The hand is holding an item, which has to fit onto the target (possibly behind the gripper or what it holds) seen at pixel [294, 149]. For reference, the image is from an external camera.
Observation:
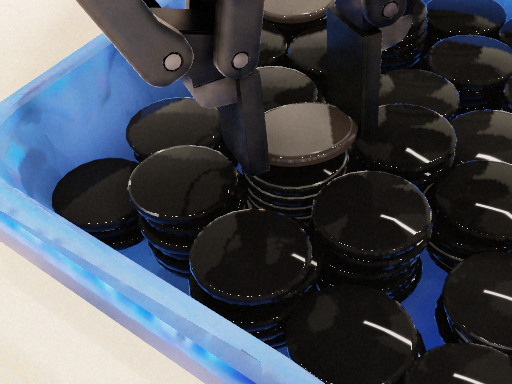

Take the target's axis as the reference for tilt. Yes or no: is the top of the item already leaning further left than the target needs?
yes
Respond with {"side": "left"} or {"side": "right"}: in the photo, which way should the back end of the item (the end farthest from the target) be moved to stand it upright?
{"side": "right"}
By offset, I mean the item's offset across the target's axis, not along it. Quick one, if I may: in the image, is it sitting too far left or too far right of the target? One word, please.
right
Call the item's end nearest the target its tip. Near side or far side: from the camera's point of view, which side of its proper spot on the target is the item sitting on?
Near side
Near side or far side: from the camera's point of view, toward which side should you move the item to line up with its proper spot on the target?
Far side
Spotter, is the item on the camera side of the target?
Yes
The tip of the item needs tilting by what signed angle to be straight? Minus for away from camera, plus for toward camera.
-9.0°
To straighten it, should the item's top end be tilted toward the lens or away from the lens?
Toward the lens, 9.0 degrees.
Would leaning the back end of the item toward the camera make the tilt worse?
No
